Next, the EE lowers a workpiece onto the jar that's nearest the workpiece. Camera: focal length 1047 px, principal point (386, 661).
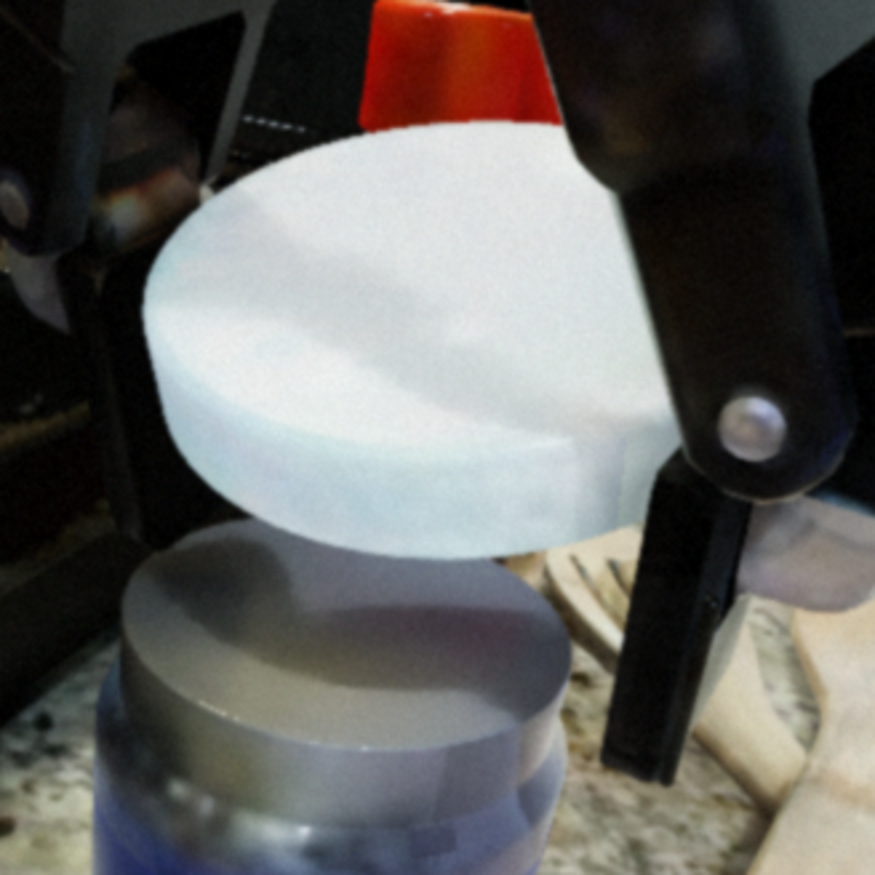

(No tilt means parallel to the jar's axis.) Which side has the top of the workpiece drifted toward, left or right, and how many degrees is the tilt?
Left, 10°
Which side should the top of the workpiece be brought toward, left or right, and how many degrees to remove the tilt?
Right, 10°
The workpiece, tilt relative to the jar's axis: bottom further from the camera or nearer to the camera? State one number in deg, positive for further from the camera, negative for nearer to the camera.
18
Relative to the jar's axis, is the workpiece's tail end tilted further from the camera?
No
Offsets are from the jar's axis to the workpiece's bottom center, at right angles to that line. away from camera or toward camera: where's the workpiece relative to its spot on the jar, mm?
toward camera, 2.3 mm
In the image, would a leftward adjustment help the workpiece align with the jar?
Yes
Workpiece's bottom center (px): (461, 353)
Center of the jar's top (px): (352, 609)
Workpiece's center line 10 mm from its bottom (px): (460, 268)
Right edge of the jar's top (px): (575, 645)
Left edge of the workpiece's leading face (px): (171, 350)
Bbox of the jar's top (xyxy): [122, 511, 573, 747]
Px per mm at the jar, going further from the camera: 3.8
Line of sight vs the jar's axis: 60°
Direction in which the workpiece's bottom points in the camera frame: [0.07, 0.65, 0.76]
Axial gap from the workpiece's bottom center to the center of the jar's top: 35.5 mm
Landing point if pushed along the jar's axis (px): (412, 628)
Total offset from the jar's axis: 8.3 mm
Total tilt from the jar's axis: 21°
